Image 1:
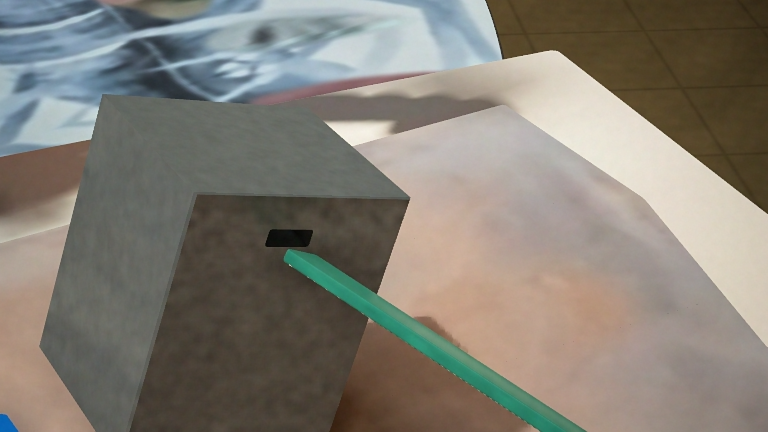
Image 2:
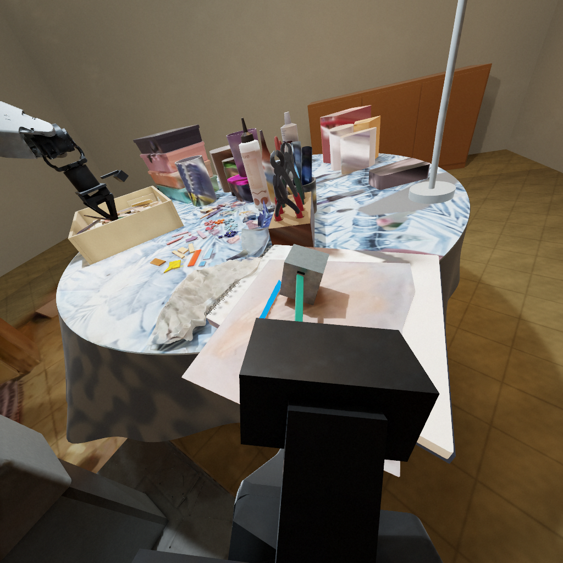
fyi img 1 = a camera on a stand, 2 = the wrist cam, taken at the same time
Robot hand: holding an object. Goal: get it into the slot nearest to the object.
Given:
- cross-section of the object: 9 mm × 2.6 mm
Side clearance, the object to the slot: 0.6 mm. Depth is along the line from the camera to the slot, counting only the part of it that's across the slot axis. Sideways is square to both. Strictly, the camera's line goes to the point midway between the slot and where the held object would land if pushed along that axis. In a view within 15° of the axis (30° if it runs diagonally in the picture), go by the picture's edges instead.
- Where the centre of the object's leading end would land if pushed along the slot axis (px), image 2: [300, 274]
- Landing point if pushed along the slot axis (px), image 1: [287, 246]
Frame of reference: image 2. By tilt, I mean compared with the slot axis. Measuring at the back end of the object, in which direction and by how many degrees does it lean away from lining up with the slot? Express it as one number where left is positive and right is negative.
-14°
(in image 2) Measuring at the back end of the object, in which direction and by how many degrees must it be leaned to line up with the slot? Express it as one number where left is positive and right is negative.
+14°
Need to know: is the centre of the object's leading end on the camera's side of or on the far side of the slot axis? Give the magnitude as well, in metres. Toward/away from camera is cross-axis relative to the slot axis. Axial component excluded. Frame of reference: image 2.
0.002 m to the far side
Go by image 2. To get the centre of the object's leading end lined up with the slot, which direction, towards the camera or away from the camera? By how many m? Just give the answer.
0.002 m towards
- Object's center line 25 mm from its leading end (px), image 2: [299, 289]
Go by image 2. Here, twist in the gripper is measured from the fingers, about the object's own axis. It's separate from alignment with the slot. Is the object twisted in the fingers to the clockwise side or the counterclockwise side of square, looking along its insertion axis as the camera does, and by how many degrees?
the clockwise side, 19 degrees
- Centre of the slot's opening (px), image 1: [289, 238]
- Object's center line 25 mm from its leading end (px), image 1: [390, 317]
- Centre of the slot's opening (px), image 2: [300, 272]
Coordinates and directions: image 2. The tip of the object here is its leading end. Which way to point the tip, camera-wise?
Toward the camera.
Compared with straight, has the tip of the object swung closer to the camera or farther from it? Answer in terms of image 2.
farther
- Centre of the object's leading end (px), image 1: [297, 256]
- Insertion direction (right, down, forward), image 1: [-0.53, -0.48, 0.70]
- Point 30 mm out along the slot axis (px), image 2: [294, 288]
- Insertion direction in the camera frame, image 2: [0.32, -0.64, 0.70]
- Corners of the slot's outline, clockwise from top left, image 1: [269, 229], [313, 229], [308, 246], [264, 246]
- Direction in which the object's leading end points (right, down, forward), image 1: [-0.71, -0.43, 0.55]
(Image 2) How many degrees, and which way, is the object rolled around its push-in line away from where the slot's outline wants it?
15° clockwise.
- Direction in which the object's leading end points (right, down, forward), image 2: [0.08, -0.66, 0.75]
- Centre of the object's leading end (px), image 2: [300, 275]
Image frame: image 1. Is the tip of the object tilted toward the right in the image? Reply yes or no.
no
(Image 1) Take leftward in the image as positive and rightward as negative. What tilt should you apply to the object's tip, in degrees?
-10°
